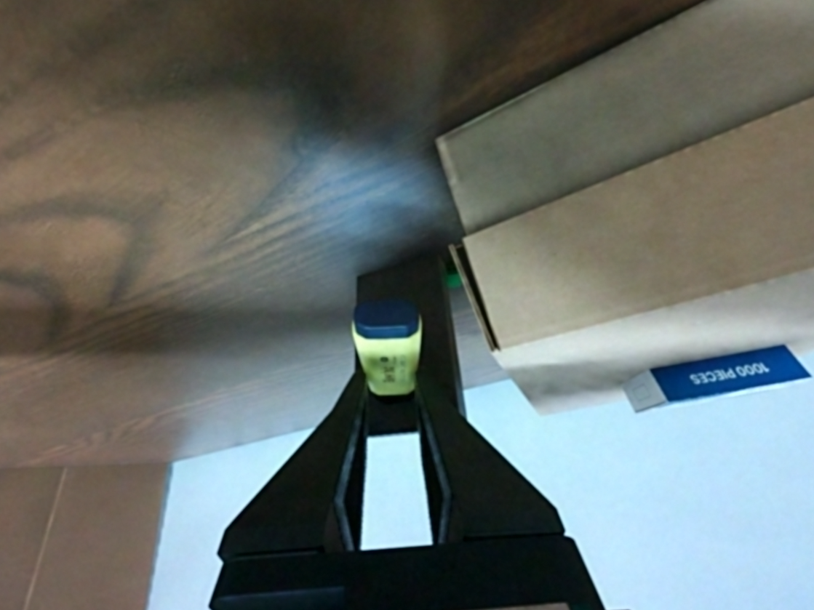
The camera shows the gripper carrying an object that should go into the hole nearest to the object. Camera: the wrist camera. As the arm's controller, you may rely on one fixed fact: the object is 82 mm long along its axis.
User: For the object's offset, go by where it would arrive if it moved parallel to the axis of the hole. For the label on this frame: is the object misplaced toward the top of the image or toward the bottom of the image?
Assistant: Top
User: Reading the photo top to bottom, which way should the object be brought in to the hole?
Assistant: Toward the bottom
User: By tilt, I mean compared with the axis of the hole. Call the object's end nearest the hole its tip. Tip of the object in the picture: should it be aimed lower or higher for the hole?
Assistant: higher
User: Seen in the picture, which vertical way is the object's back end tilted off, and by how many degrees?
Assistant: Up, 12°
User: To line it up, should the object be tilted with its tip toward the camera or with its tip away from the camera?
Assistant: Tilt it 22° with its tip toward the camera.
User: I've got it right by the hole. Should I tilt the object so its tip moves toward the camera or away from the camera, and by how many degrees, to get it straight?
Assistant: Tip toward the camera, 22°
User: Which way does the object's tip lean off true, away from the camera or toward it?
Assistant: Away
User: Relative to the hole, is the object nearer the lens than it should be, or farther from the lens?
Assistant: Nearer
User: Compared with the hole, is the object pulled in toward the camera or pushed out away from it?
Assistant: Pulled in
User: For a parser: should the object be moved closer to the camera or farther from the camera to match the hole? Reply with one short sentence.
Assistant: It should be moved farther from the camera.
